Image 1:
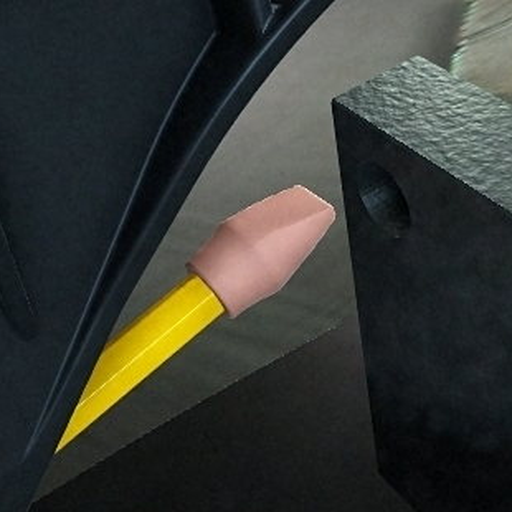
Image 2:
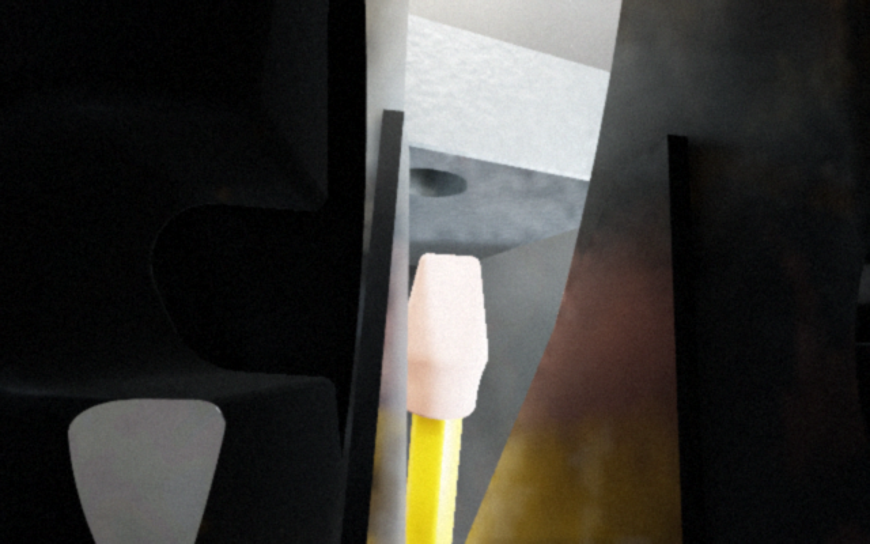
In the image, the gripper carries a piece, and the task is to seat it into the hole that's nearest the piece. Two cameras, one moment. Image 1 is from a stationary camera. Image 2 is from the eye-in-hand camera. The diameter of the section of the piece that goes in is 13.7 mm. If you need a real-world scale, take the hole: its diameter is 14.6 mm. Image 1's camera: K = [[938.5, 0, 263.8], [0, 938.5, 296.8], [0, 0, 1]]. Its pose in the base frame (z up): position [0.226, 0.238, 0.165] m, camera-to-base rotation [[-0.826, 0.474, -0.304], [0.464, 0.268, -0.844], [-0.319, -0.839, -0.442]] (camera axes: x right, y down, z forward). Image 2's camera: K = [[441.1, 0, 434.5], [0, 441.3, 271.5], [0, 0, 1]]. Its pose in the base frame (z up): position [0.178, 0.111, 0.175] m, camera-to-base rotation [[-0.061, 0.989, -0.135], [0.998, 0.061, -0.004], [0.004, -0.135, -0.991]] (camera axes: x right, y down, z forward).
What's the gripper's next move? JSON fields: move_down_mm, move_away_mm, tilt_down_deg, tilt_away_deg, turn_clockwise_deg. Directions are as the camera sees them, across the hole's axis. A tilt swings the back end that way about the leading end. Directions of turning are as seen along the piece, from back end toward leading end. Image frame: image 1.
{"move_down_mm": 5.2, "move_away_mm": 7.5, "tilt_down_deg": -11, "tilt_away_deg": -6, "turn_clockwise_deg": 0}

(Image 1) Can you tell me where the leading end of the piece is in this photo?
[319, 198]

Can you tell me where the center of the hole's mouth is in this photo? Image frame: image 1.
[383, 199]

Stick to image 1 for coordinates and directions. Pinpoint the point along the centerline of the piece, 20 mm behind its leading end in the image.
[223, 278]

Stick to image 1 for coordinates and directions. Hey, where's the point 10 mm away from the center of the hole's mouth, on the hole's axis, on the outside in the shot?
[335, 226]

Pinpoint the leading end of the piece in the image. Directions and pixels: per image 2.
[450, 255]

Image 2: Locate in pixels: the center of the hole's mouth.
[426, 183]

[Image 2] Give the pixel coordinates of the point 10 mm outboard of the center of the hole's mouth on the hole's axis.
[422, 241]

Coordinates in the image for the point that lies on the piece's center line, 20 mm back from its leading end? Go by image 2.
[439, 385]

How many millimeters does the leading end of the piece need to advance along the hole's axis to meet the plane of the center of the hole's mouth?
13.5 mm

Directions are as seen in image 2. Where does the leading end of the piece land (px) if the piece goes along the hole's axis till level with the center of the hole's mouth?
[455, 168]

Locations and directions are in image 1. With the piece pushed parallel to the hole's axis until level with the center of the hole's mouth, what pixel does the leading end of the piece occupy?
[386, 162]

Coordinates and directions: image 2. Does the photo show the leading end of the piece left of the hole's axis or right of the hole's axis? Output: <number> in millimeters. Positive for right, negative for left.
4.6
